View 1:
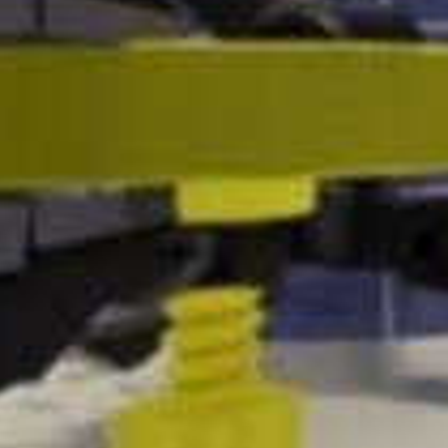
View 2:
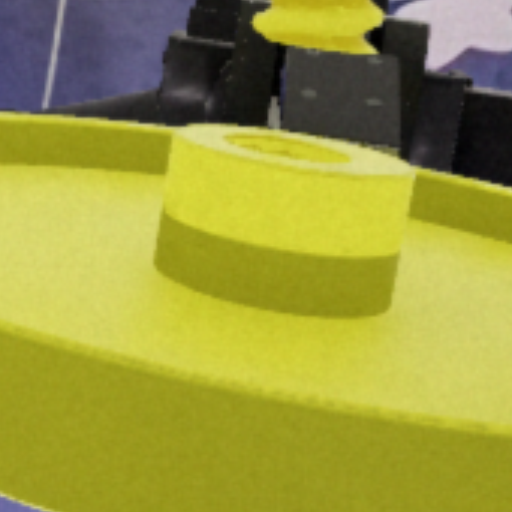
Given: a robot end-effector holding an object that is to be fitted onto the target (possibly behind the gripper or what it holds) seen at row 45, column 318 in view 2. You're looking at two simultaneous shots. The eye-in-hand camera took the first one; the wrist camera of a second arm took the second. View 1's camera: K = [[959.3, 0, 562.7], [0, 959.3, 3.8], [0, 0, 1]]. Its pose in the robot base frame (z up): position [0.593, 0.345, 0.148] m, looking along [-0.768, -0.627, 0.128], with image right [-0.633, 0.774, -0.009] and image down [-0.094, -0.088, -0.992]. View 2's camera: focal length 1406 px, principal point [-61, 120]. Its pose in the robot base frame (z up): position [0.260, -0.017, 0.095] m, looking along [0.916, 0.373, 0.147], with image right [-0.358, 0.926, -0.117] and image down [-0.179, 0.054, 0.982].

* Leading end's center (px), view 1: [226, 214]
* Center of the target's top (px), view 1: [215, 295]
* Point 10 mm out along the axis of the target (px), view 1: [217, 251]
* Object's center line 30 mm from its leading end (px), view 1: [228, 90]
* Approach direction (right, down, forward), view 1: [0.01, 0.99, -0.13]
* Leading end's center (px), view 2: [292, 148]
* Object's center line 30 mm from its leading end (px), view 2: [264, 313]
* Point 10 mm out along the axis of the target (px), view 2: [309, 100]
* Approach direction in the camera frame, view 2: [0.12, -0.98, -0.15]
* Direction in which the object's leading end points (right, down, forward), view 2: [0.13, -0.98, -0.16]
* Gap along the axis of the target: 1.78 cm
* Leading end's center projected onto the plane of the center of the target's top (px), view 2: [308, 46]
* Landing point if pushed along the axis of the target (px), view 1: [223, 289]
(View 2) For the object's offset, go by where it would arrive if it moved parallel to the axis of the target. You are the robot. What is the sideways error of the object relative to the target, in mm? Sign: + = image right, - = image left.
-1.6 mm
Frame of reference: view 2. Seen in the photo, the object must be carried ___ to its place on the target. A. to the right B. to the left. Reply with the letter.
A
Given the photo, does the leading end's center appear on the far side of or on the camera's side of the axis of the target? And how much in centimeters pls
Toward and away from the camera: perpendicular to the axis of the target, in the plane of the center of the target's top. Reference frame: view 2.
Unclear from this view: probably between 1.10 cm to the camera's side and 0.10 cm to the camera's side. I'd look again from closer, or from another side.
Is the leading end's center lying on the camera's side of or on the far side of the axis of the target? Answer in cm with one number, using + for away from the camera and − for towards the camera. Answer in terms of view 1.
0.84
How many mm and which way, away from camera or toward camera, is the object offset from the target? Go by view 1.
8.4 mm away from the camera.
